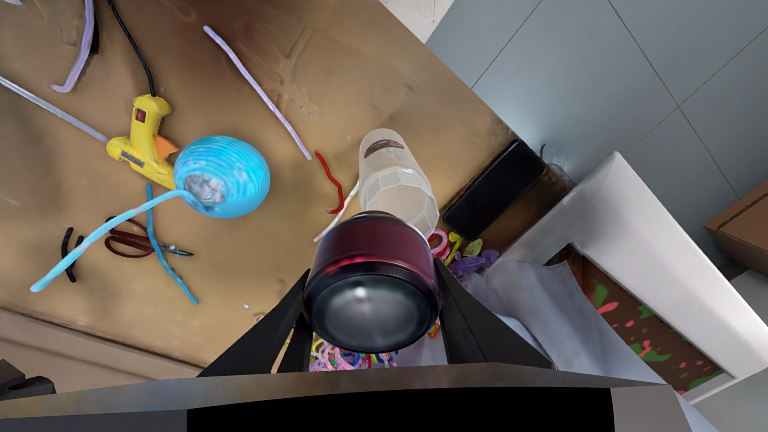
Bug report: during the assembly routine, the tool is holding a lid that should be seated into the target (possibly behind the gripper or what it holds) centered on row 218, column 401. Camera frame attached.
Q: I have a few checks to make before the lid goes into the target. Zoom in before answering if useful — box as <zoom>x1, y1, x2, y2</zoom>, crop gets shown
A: <zoom>220, 110, 440, 330</zoom>
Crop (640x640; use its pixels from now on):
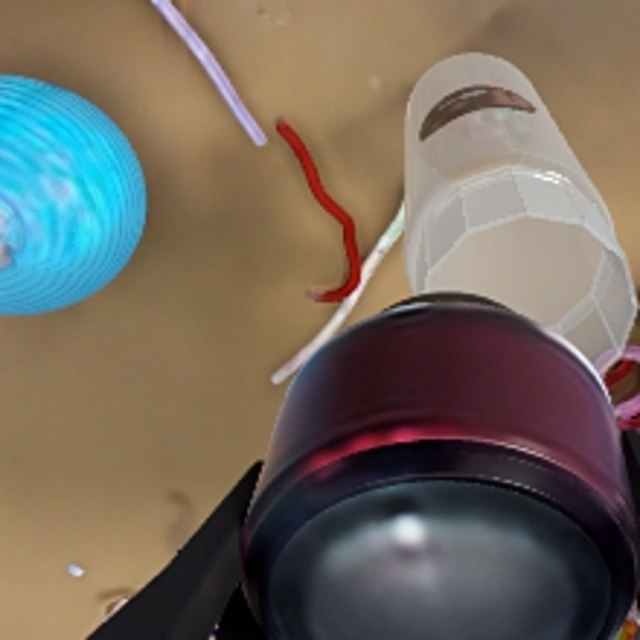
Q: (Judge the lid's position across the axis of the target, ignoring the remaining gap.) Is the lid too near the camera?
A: Yes
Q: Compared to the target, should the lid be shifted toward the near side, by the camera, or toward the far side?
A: Toward the far side, 8 mm.
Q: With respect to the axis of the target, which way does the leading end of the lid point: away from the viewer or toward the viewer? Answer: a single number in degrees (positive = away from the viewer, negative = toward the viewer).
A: -2
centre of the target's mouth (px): (528, 316)
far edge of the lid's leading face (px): (467, 445)
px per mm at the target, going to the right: 3.6
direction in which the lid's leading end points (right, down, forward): [-0.01, -0.52, 0.86]
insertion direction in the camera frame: [-0.08, -0.47, 0.88]
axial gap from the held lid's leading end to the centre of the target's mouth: 32 mm
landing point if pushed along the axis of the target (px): (444, 307)
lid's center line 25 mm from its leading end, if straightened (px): (456, 437)
